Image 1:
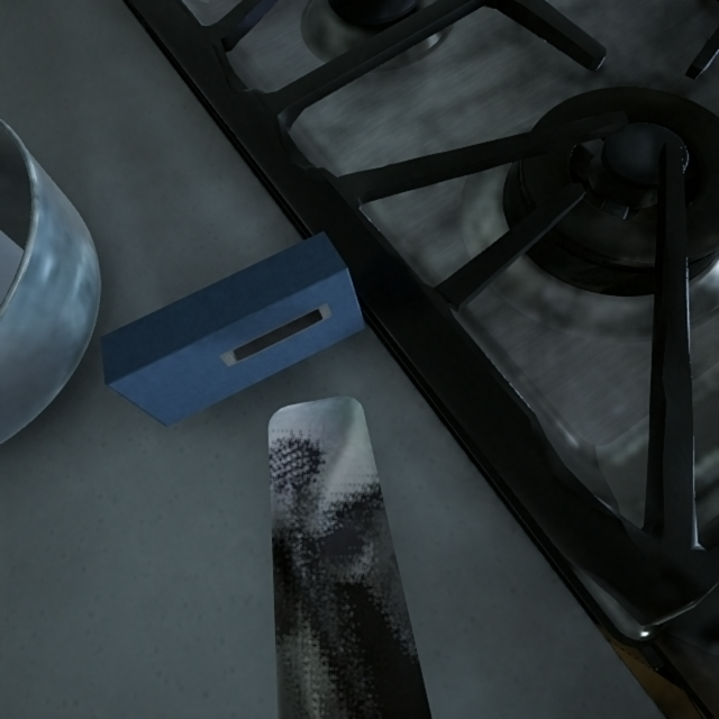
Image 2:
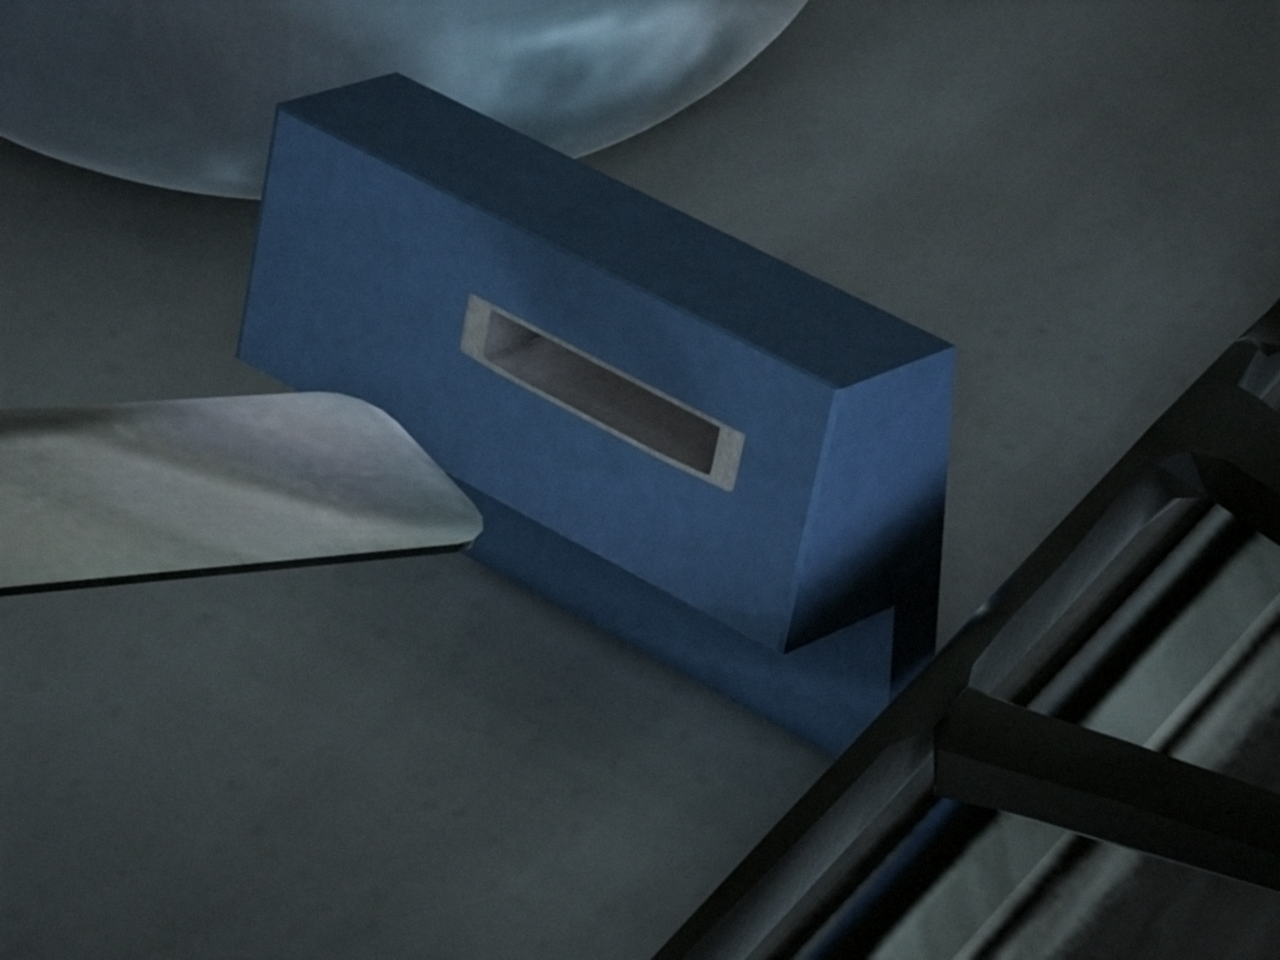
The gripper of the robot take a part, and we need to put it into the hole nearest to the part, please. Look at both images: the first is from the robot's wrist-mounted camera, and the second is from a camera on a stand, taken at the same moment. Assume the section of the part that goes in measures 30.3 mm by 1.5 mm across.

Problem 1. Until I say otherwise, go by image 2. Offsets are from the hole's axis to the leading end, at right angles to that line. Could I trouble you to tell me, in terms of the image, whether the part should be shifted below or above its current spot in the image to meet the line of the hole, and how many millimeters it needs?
Above, 1.6 mm
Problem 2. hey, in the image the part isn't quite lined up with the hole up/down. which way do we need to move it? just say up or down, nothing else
up
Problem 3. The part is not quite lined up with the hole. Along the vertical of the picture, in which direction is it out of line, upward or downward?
Downward
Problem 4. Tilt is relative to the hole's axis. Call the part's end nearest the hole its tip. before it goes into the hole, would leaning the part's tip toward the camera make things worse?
yes
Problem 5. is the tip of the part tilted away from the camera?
no
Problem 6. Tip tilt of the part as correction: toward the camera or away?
As correction, the tip should be tilted 9° away from the camera.
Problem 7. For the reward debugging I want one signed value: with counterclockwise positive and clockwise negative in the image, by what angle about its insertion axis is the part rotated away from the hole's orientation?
-8°
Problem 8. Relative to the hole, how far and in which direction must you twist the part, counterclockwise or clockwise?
Twist it 8° counterclockwise.
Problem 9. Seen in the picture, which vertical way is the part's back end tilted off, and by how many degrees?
Up, 12°
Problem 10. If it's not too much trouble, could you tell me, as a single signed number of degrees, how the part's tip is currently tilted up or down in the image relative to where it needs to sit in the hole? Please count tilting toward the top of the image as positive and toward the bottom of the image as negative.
-12°
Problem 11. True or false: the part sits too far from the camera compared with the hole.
False
